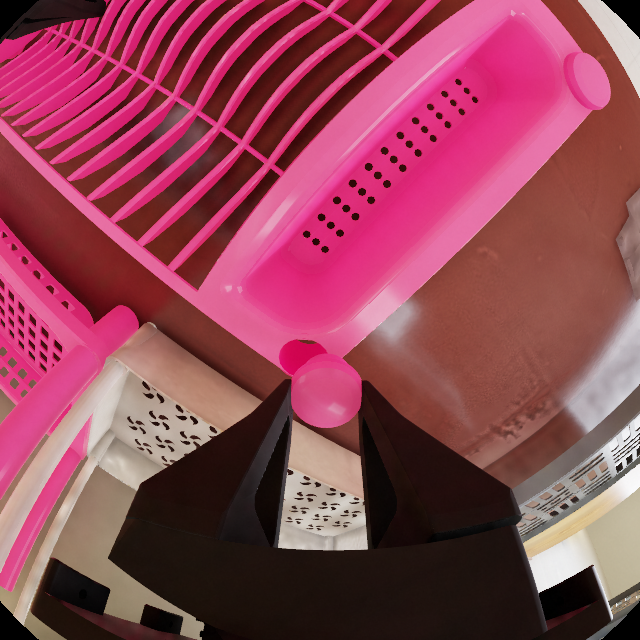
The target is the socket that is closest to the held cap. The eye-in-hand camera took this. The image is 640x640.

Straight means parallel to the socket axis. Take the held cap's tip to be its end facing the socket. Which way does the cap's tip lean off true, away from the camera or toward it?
Away

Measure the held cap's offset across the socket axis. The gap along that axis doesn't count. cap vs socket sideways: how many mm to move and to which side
11.1 mm, left

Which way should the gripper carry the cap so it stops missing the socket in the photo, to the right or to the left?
It should carry it to the left.
